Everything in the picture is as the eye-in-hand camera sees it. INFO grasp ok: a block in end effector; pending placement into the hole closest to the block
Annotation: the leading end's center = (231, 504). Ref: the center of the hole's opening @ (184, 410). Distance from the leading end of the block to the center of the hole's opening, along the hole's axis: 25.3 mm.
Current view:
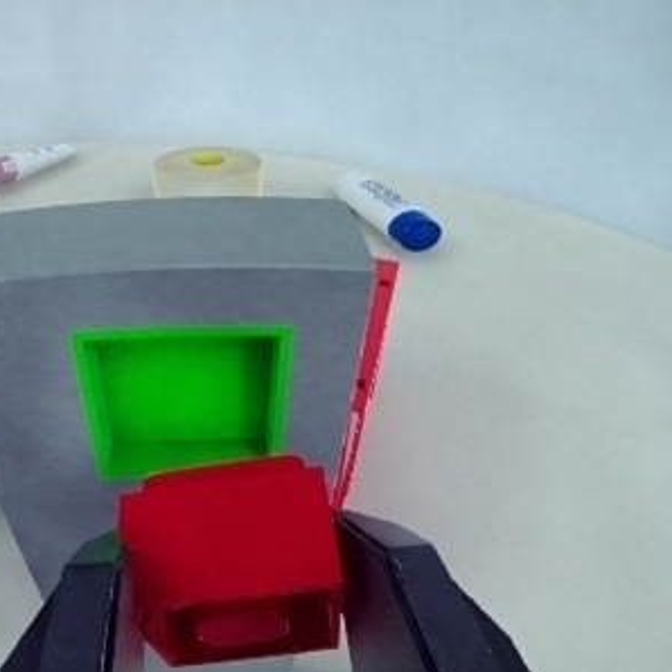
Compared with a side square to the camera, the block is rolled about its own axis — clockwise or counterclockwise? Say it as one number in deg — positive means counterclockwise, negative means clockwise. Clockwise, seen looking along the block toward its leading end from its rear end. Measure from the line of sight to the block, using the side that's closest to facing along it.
6

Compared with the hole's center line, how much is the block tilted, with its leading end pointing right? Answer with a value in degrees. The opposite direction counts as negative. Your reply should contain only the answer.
-3

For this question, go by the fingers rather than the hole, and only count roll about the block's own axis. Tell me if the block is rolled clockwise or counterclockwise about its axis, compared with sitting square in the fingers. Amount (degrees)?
Counterclockwise, 9°

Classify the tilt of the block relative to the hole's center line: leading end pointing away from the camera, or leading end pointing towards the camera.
Towards

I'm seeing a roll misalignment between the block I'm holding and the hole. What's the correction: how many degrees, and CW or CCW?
10° CW

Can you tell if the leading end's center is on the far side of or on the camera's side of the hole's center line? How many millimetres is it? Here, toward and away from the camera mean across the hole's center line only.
Camera's side, 0.8 mm
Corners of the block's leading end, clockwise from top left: (136, 474), (304, 449), (310, 529), (174, 547)
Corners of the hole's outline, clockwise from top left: (82, 340), (281, 335), (269, 469), (108, 473)
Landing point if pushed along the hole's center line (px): (227, 406)
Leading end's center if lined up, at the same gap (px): (182, 507)
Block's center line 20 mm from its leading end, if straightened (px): (236, 605)
